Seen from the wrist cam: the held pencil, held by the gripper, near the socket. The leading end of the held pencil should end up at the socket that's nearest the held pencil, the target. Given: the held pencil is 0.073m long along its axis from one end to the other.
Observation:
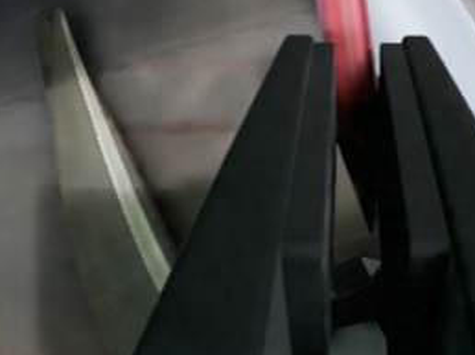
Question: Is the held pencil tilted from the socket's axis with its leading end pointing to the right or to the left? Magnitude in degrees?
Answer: 16.6° left

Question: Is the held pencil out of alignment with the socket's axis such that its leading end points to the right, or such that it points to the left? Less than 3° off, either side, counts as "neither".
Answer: Left

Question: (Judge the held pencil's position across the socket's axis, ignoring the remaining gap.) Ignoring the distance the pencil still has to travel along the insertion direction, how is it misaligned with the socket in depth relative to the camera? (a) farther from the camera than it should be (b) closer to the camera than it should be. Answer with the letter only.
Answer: a

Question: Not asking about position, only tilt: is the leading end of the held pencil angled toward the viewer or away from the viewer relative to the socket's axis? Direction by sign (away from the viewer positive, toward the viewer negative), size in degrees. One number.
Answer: 6.9

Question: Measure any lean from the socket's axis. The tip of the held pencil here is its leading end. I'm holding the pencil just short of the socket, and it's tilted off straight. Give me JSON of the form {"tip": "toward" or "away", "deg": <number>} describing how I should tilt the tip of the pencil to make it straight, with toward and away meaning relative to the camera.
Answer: {"tip": "toward", "deg": 6.9}

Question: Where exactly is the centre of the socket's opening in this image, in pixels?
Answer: (341, 278)

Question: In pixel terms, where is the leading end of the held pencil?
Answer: (371, 232)

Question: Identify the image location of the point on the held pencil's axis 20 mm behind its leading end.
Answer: (355, 107)

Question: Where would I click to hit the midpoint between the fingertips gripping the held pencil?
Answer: (356, 110)

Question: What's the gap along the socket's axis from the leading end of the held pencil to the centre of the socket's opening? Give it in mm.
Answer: 2 mm

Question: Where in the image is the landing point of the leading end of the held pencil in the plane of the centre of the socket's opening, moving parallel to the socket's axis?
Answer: (375, 241)

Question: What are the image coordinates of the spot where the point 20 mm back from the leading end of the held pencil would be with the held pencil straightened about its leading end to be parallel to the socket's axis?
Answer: (316, 117)
